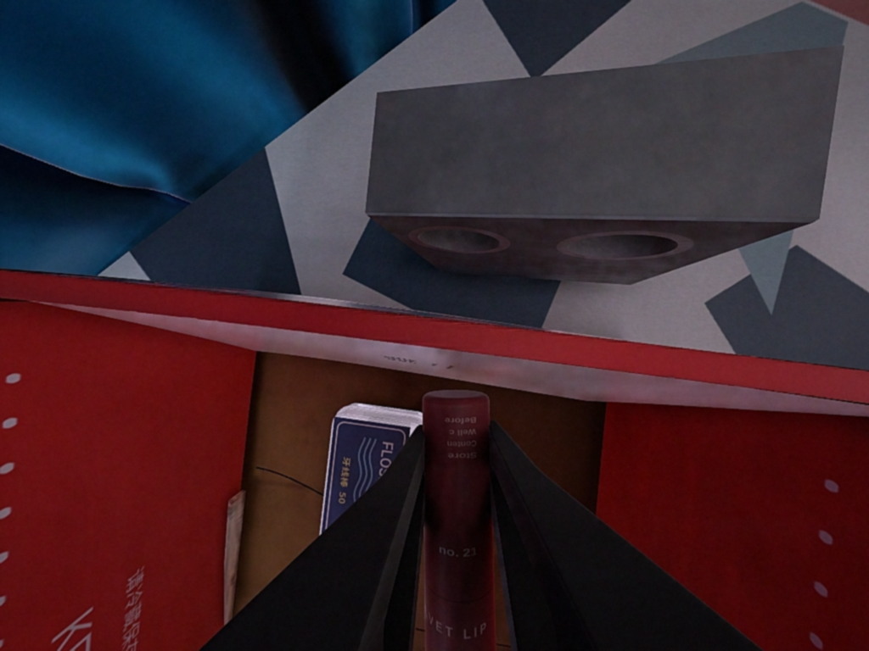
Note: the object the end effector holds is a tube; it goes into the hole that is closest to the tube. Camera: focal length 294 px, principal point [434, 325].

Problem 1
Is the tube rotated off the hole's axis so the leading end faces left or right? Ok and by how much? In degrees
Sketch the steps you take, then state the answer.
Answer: Leading end at [455, 393]
50 mm back along its center line: [458, 547]
If it were straight, that would be at [439, 536]
The difference has a component of 19.0 px right
At about 3.0 px/mm, that's 19.0 / 3.0 = 6.3 mm
Its rear end leans asin(6.3 / 50) = 7° that way, so its leading end points left
Final answer: 7° left
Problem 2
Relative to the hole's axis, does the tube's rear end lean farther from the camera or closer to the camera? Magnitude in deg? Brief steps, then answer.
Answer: Leading end at [455, 393]
50 mm back along its center line: [458, 547]
If it were straight, that would be at [439, 536]
The difference has a component of 10.4 px closer to the camera
At about 2.24 px/mm, that's 10.4 / 2.24 = 4.6 mm
Its rear end leans asin(4.6 / 50) = 5° that way, so its leading end points farther from the camera
Final answer: 5° closer
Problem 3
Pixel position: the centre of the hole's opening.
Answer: [458, 241]
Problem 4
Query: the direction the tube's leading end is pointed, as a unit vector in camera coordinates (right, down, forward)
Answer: [-0.01, -1.00, 0.07]
